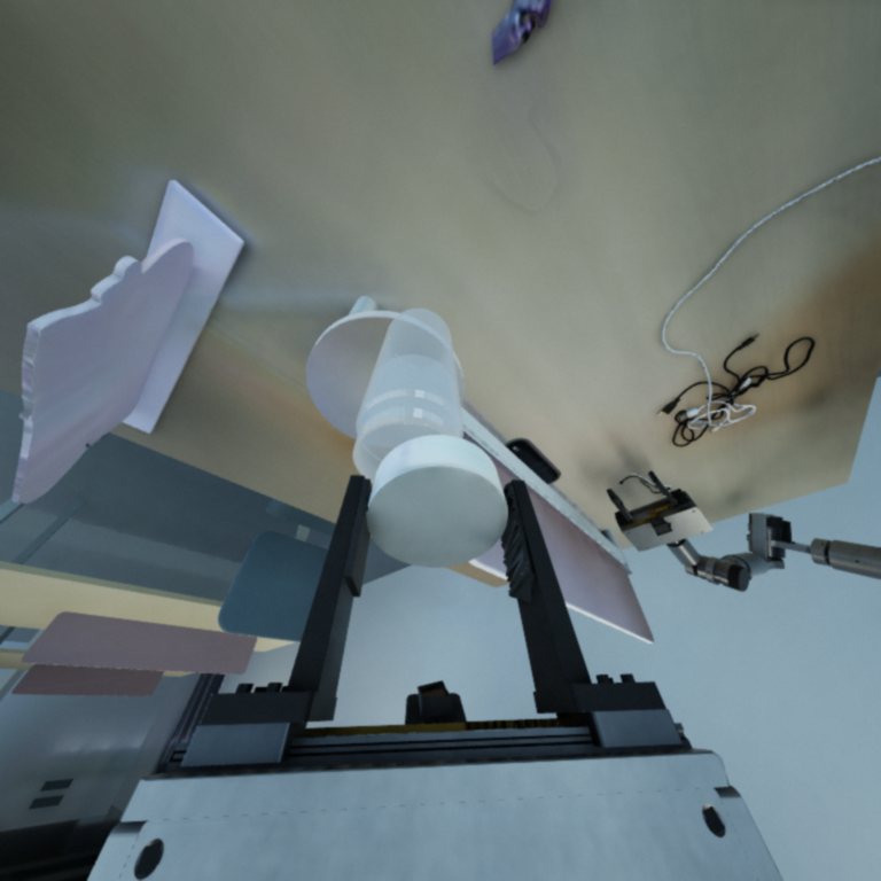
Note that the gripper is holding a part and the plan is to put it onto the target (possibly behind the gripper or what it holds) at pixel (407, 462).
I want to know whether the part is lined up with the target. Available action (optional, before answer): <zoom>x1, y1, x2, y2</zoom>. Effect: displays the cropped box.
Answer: <zoom>310, 330, 610, 630</zoom>
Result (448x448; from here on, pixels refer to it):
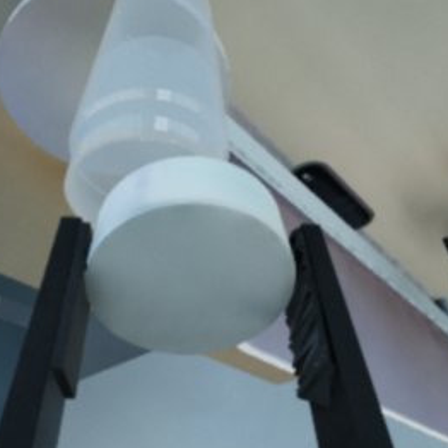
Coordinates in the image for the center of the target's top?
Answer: (146, 197)
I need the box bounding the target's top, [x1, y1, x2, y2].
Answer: [64, 136, 225, 242]
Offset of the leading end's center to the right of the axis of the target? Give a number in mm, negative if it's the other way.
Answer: 17
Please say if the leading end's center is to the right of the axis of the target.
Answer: yes
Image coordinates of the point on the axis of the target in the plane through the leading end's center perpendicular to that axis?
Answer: (143, 232)
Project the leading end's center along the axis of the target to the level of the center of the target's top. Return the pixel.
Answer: (189, 200)
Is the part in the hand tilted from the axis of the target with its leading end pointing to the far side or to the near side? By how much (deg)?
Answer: 15° to the far side
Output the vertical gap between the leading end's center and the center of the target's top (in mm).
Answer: 17
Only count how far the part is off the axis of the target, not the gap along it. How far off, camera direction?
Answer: 2 mm too far from the camera.
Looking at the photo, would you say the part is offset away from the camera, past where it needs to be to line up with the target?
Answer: Yes
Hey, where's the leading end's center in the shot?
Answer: (189, 235)
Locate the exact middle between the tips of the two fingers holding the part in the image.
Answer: (190, 246)
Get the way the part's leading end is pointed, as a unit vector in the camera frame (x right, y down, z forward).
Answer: [-0.04, -0.50, 0.86]
